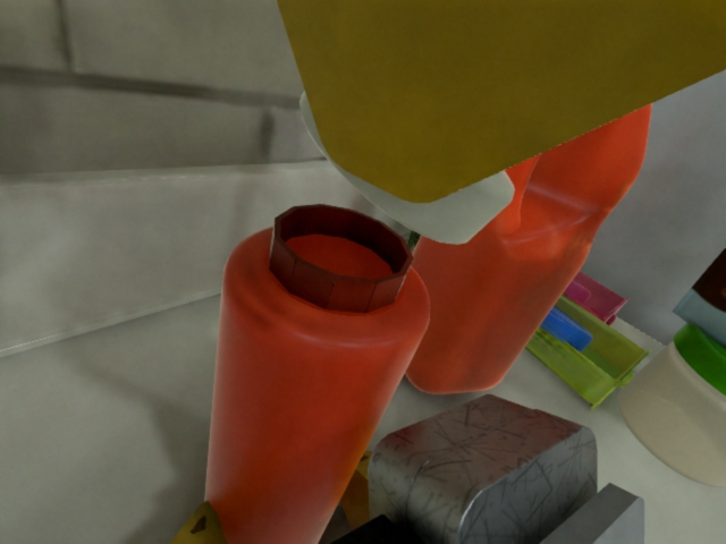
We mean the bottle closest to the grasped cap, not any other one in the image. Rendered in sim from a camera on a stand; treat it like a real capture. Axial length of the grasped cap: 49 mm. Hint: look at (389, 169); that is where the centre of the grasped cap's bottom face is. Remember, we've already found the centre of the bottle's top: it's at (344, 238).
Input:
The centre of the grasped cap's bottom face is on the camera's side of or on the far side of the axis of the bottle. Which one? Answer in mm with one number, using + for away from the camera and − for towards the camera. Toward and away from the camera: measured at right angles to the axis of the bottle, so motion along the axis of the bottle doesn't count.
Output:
-8.5
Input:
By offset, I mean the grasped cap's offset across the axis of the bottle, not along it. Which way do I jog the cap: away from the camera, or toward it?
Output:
away
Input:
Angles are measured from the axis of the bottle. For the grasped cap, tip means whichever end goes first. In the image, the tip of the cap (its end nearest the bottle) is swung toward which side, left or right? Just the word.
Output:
left
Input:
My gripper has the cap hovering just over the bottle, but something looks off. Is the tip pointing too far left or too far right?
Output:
Too far left.
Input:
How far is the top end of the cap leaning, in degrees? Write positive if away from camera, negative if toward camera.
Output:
-2°
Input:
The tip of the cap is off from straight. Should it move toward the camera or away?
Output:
toward
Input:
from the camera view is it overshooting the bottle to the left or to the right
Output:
to the right
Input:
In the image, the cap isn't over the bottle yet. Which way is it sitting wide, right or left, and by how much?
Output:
Right, 4.9 mm
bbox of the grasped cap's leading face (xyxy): [295, 97, 467, 247]
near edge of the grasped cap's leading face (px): (379, 212)
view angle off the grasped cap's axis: 74°
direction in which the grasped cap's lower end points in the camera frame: [-0.58, 0.63, 0.51]
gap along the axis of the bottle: 21.8 mm
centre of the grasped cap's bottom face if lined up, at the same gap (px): (369, 150)
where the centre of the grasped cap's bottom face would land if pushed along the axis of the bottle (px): (359, 261)
